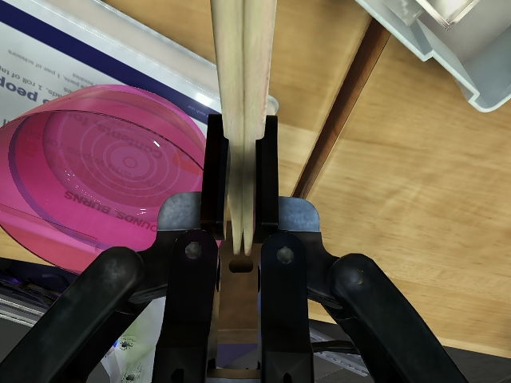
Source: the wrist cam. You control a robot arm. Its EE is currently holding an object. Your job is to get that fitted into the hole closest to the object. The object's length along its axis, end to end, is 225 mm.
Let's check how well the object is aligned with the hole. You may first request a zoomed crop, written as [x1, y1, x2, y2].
[170, 200, 270, 300]
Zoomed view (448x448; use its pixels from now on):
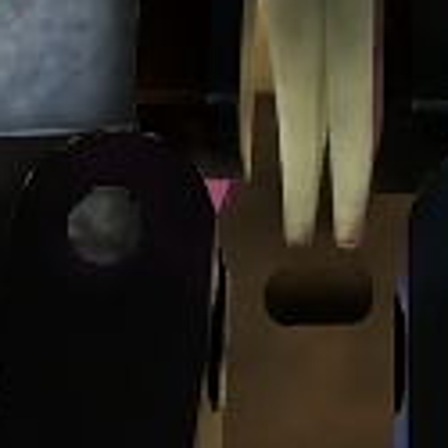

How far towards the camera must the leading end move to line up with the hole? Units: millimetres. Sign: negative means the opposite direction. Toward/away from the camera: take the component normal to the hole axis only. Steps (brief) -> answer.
Leading end at (323,238), hole at (318,295)
Gap along the axis ≈ 1.6 mm
Pushed straight in, it lands at (324,242)
Its miss has a component of 50.7 px farther from the camera
Scale that way ≈ 6.74 px/mm
Offset = 50.7 / 6.74 = 7.5 mm
So: +7.5

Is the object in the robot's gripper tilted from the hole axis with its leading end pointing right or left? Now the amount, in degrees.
left, 3°

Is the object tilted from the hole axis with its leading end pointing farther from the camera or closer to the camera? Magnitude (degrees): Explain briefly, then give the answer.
If it were straight, the object would be seen about 24° from end-on
It's seen about 15° from end-on
Its rear end leans 24 - 15 = 9° closer to the camera, so its leading end points farther from the camera
So: farther, 9°

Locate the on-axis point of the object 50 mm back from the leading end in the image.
(326,119)

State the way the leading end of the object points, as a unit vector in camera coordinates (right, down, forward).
[-0.04, 0.41, 0.91]

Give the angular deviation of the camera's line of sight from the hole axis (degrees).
23°
